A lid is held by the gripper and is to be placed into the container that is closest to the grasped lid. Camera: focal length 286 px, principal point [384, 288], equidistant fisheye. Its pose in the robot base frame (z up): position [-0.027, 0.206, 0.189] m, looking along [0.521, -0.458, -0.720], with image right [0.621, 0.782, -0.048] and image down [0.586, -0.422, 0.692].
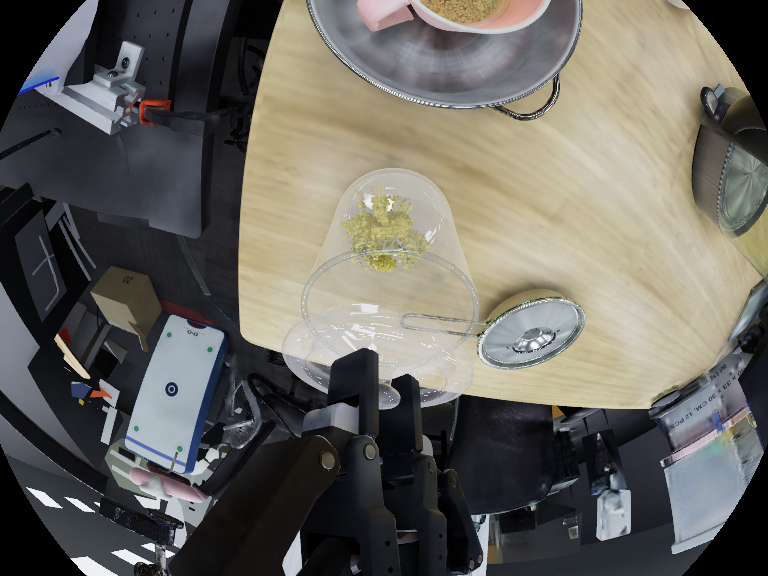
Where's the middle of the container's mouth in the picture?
[389, 321]
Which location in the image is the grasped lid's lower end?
[380, 346]
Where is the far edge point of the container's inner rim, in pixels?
[386, 365]
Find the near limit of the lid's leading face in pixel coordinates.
[381, 302]
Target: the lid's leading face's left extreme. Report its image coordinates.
[310, 335]
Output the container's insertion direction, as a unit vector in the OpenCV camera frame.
[0.05, -0.69, 0.72]
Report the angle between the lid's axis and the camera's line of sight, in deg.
62.1°
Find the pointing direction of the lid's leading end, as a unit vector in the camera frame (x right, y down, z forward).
[0.14, -0.76, 0.64]
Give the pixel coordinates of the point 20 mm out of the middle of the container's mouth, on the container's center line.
[387, 357]
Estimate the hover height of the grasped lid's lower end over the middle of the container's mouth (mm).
8 mm
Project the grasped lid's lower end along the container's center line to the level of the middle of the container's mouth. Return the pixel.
[381, 333]
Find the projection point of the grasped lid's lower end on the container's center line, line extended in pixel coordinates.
[388, 334]
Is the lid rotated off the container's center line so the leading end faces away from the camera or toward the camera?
toward
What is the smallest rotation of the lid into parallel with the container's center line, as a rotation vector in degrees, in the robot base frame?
[-8, -2, 0]
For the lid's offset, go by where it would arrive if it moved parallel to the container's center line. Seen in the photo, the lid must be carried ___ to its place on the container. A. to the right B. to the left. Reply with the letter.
A
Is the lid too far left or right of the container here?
left
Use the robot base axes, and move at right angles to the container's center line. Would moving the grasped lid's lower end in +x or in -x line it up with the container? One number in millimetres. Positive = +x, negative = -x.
-5
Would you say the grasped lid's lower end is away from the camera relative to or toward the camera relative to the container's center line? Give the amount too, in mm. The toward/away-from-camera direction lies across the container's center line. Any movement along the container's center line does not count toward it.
away, 10 mm
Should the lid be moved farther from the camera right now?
No
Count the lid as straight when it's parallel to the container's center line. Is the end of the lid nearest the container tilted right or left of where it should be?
right
